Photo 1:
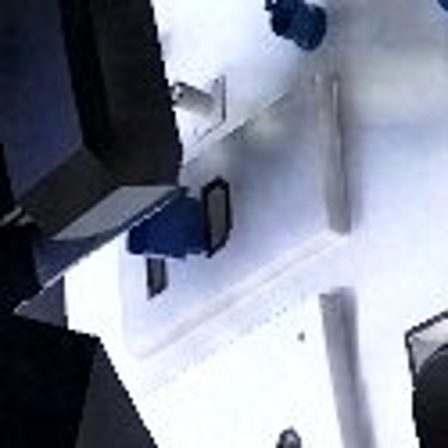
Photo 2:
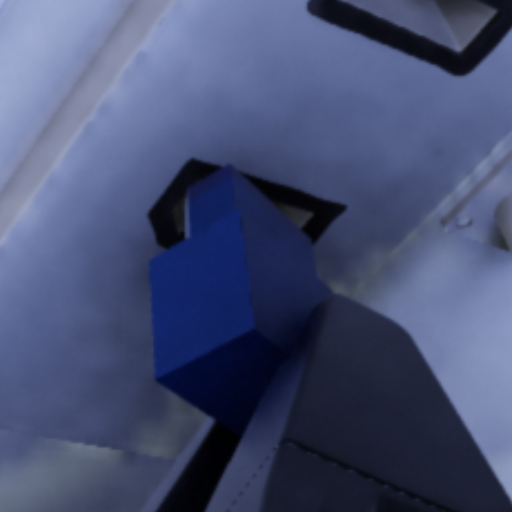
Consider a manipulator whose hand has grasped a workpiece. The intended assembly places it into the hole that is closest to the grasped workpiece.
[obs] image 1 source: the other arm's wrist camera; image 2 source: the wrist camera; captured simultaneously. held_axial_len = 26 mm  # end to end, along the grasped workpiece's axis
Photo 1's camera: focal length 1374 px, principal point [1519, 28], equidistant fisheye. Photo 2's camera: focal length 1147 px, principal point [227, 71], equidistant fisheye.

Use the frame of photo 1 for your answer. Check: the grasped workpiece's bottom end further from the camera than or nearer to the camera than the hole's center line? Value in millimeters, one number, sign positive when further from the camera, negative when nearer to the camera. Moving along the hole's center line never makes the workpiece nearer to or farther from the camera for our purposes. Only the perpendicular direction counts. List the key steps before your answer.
Photo 1: leading end at [198, 227], hole at [216, 214]
Photo 2: leading end at [244, 218], hole at [239, 222]
Let g be the gap along the axis, d the offset away from photo 1's camera, and s the offset downward in photo 1
s ≈ 5.7 mm
In photo 1 it looks 5.0 mm out along the axis: 0.82 g + 0.58 d = 5.0
In photo 2 it looks 0.7 mm across the axis (right is positive): 0.96 d - 0.27 s = 0.7
Solving: g = 4.4 mm, d = 2.3 mm
=> 2.3
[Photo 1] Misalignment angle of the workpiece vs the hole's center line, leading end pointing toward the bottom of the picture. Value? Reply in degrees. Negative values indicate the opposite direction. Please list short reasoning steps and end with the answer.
Leading end at [198, 227]
20 mm back along its center line: [152, 218]
If it were straight, that would be at [151, 210]
The difference has a component of 6.9 px toward the bottom of the picture
At about 3.41 px/mm, that's 6.9 / 3.41 = 2.0 mm
Its tail end leans asin(2.0 / 20) = 6° that way, so its leading end points toward the top of the picture
=> -6
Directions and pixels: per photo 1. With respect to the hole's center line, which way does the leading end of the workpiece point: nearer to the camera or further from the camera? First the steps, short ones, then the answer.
If it were straight, the workpiece would be seen about 55° from end-on
It's seen about 51° from end-on
Its tail end leans 55 - 51 = 4° nearer to the camera, so its leading end points further from the camera
=> Further
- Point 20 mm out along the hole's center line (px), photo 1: [170, 197]
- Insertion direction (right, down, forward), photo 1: [0.01, 0.34, 0.94]
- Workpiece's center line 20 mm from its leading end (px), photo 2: [260, 353]
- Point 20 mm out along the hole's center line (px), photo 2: [273, 353]
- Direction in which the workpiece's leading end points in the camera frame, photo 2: [-0.08, -0.63, 0.78]
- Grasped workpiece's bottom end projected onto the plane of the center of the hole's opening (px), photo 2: [236, 190]
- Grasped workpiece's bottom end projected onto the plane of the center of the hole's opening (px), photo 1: [208, 231]
